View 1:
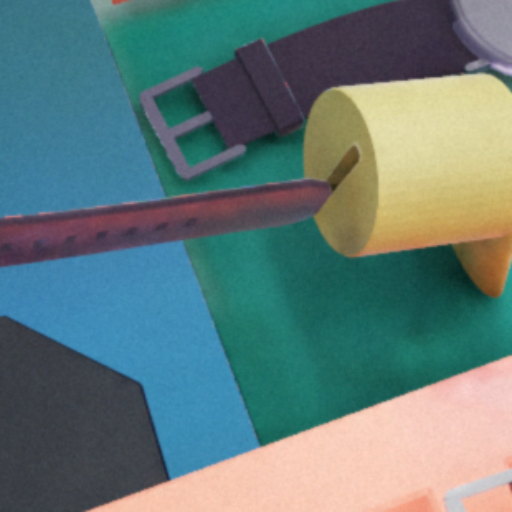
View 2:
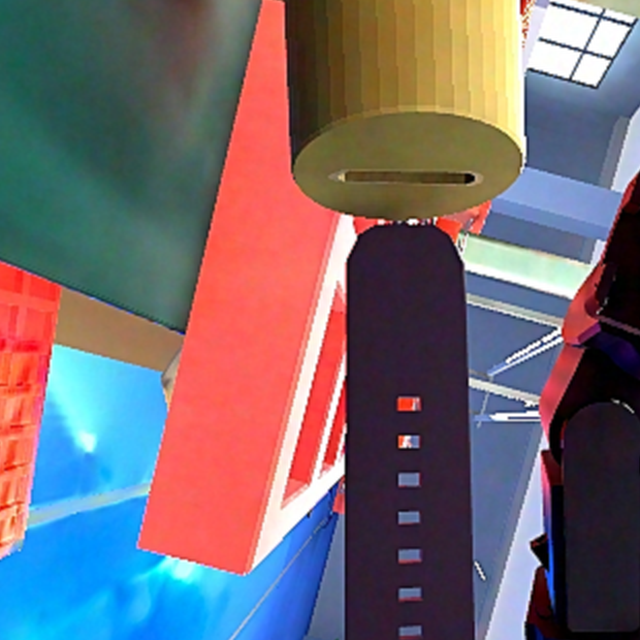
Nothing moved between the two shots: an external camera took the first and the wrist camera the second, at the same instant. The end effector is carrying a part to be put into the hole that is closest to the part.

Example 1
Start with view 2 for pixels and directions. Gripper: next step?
Move the part 0.9 mm right and 5.6 mm towards the camera. Then slide it straight in.
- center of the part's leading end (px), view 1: (322, 199)
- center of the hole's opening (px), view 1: (339, 172)
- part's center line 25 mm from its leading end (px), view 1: (212, 210)
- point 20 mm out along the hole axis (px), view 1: (253, 182)
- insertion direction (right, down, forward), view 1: [0.92, -0.11, 0.38]
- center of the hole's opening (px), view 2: (407, 177)
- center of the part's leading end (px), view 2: (404, 226)
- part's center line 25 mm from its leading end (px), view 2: (409, 373)
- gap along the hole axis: 5.6 mm
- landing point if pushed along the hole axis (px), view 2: (403, 192)
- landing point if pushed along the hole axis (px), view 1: (346, 196)
